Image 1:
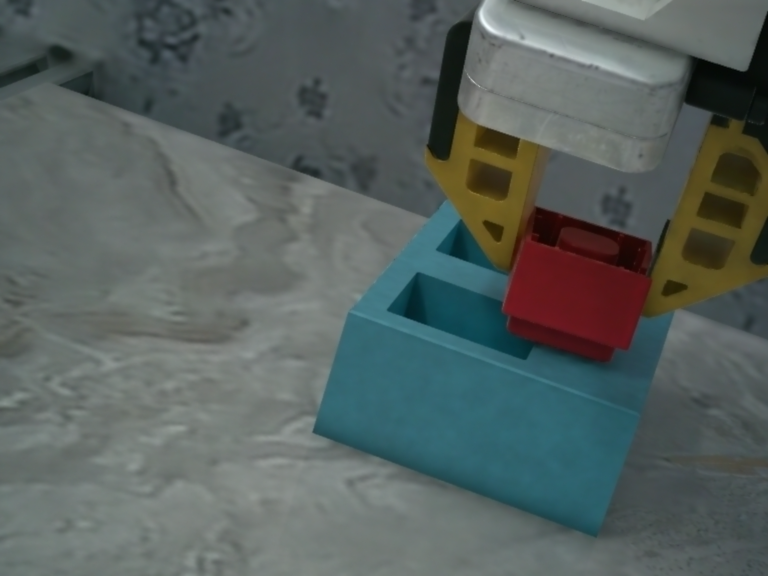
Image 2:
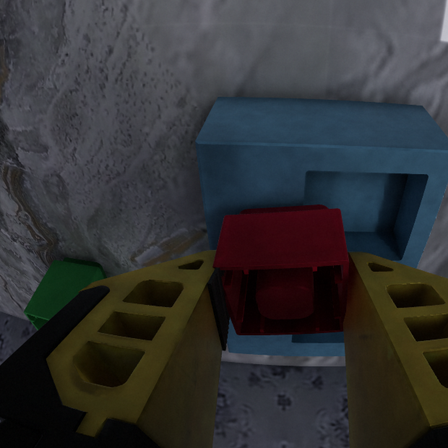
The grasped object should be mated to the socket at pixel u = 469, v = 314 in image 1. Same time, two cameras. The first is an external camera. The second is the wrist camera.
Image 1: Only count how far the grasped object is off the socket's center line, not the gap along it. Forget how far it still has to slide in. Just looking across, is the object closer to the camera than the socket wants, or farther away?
farther away
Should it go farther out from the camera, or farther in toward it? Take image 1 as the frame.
Farther in toward the camera, 5 mm.
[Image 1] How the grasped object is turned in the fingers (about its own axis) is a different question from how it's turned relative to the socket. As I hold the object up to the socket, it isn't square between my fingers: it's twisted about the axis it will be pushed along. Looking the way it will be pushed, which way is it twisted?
Counterclockwise
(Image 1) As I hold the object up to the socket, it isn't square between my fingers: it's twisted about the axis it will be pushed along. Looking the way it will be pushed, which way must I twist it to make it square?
Clockwise
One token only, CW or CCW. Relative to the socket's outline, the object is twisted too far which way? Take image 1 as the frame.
CCW
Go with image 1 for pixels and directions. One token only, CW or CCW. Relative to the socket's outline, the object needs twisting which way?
CW
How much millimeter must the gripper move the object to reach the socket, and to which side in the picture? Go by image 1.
22 mm to the left
